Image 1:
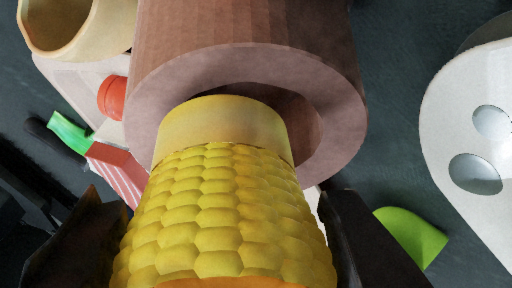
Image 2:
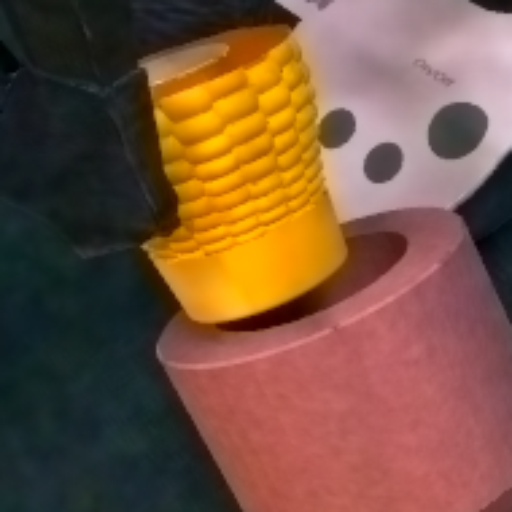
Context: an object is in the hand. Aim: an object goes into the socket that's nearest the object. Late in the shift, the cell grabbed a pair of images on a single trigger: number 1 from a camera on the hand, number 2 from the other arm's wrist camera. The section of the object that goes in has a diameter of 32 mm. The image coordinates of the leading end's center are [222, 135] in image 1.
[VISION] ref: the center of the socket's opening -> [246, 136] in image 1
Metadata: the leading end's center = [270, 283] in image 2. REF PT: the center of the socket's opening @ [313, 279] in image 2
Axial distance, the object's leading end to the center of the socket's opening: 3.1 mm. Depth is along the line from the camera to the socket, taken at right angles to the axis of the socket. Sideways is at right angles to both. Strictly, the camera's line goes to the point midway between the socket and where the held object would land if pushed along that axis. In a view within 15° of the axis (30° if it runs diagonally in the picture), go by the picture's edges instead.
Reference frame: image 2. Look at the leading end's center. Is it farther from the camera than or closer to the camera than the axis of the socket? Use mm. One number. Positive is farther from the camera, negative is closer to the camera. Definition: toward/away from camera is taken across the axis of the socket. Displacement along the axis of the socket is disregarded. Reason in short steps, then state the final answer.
Image 2: leading end at [270, 283], socket at [313, 279]
Image 1: leading end at [222, 135], socket at [246, 136]
Let g be the gap along the axis, d the offset away from image 2's camera, and s the offset to the right in image 2
s ≈ -6.2 mm
In image 2 it looks 2.3 mm out along the axis: 0.95 g + 0.31 d = 2.3
In image 1 it looks -4.7 mm across the axis (right is positive): 0.88 d + 0.48 s = -4.7
Solving: g = 3.1 mm, d = -2.0 mm
Final answer: -2.0
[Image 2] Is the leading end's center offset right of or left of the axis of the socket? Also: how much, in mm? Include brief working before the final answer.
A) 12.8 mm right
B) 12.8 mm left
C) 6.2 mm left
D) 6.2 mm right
Leading end at [270, 283], socket at [313, 279]
Gap along the axis ≈ 3.1 mm
Pushed straight in, it lands at [278, 299]
Its miss has a component of 40.2 px left
Scale that way ≈ 6.49 px/mm
Offset = 40.2 / 6.49 = 6.2 mm
Final answer: C
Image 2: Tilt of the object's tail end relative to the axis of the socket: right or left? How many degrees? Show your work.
Leading end at [270, 283]
30 mm back along its center line: [192, 122]
If it were straight, that would be at [188, 123]
The difference has a component of 4.7 px right
At about 6.91 px/mm, that's 4.7 / 6.91 = 0.7 mm
Its tail end leans asin(0.7 / 30) = 1° that way, so its leading end points left
Final answer: right, 1°
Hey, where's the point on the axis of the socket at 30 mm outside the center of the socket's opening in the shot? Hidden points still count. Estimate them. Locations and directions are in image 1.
[250, 265]
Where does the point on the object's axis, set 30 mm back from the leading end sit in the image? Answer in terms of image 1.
[224, 272]
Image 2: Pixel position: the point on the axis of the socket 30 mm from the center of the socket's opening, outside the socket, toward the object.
[235, 122]
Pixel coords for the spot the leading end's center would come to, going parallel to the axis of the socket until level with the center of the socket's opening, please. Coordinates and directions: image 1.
[222, 123]
